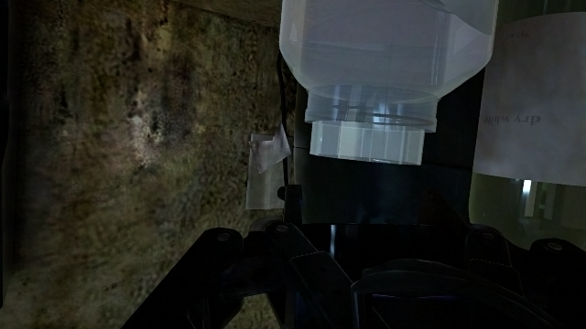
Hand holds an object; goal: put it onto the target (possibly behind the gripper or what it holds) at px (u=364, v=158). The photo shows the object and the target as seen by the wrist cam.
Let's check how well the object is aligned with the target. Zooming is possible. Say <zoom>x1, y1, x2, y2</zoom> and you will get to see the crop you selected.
<zoom>240, 60, 500, 320</zoom>
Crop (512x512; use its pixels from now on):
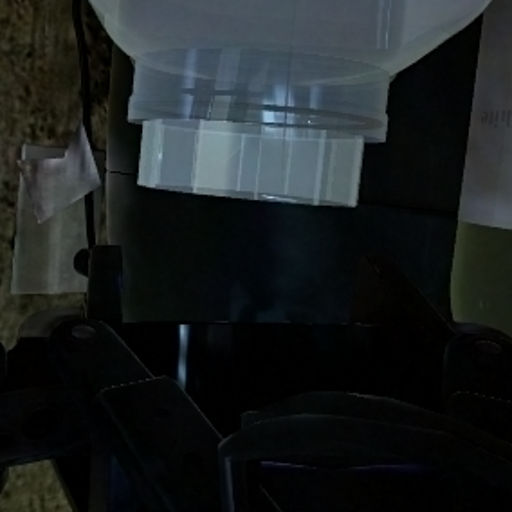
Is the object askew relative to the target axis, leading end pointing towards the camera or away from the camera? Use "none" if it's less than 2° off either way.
away
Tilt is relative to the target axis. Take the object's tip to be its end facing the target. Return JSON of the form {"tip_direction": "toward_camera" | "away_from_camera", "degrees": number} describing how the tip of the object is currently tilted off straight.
{"tip_direction": "away_from_camera", "degrees": 13}
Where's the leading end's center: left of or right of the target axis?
right
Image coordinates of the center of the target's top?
[245, 194]
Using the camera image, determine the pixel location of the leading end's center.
[249, 324]
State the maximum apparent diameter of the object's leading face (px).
272 px
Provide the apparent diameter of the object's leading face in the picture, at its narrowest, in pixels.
5 px
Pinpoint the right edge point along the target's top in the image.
[359, 205]
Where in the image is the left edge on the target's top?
[138, 184]
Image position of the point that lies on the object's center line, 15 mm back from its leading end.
[251, 398]
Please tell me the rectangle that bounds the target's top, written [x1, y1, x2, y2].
[139, 184, 358, 206]
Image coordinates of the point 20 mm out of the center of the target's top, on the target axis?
[236, 281]
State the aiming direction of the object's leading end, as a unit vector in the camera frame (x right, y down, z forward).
[0.02, -0.98, 0.18]
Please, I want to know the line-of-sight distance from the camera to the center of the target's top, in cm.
16.6 cm
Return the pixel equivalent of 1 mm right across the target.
4.5
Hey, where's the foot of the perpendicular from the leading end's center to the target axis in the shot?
[233, 309]
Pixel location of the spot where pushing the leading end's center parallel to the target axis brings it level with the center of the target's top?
[263, 198]
